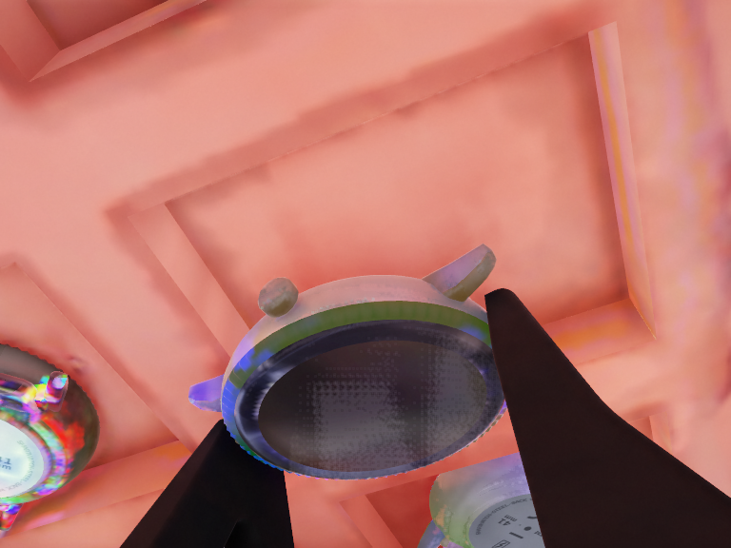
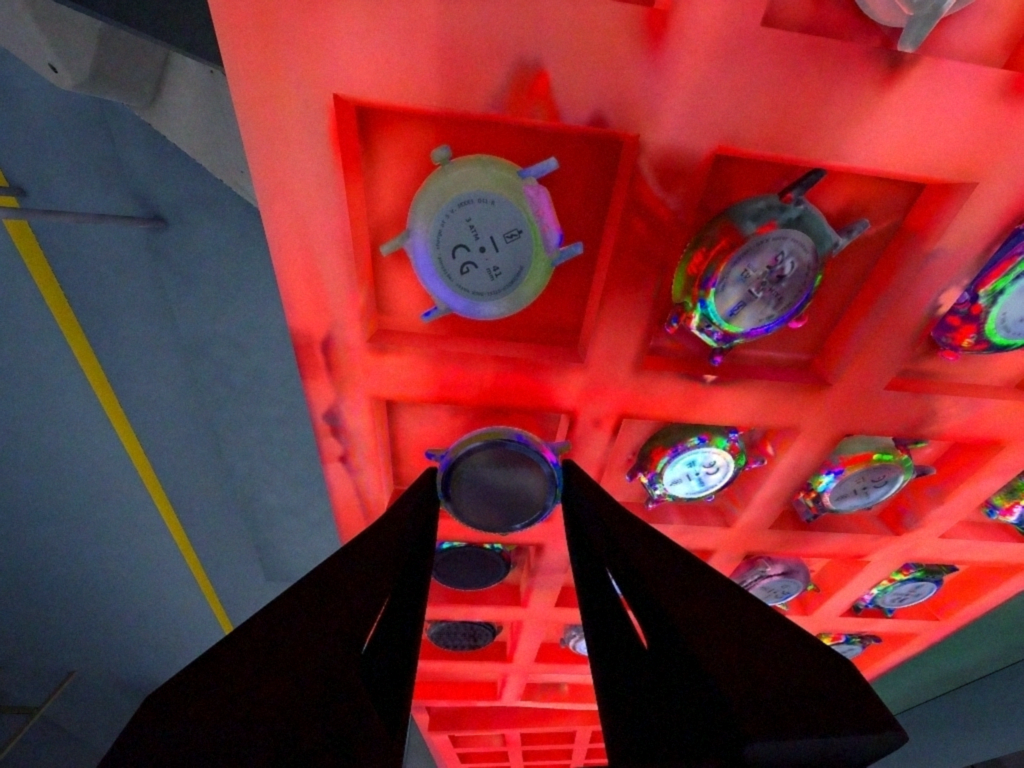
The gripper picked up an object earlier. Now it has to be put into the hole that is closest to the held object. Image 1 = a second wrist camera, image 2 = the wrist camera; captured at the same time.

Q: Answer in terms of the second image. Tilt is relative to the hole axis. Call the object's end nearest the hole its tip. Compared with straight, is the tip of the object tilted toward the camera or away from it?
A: The tip is tilted 8° away from the camera.

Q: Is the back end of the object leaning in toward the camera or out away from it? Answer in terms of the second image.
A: toward

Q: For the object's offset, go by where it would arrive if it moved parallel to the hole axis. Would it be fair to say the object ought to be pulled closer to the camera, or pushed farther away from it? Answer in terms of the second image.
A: pushed

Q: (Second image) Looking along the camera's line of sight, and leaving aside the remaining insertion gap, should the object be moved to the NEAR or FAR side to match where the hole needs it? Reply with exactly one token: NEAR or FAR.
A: FAR

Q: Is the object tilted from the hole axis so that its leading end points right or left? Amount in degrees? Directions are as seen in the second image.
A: right, 1 deg
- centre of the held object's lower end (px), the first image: (364, 353)
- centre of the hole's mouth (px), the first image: (419, 283)
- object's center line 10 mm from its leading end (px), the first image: (373, 407)
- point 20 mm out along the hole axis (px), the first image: (439, 378)
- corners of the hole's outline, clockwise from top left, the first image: (120, 215), (616, 18), (660, 338), (297, 447)
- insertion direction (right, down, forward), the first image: [-0.06, -0.60, 0.80]
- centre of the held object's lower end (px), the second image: (500, 469)
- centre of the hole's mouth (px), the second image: (469, 466)
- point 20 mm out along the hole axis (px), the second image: (463, 510)
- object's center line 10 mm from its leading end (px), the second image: (499, 488)
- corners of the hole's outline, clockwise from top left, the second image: (370, 397), (571, 413), (545, 518), (385, 509)
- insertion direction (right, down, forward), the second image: [-0.02, -0.51, 0.86]
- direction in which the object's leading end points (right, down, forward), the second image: [-0.02, -0.38, 0.92]
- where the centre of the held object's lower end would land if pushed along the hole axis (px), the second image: (500, 458)
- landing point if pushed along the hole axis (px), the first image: (362, 329)

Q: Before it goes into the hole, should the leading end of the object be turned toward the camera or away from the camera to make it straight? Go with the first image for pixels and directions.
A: away

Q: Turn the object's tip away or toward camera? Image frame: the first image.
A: away
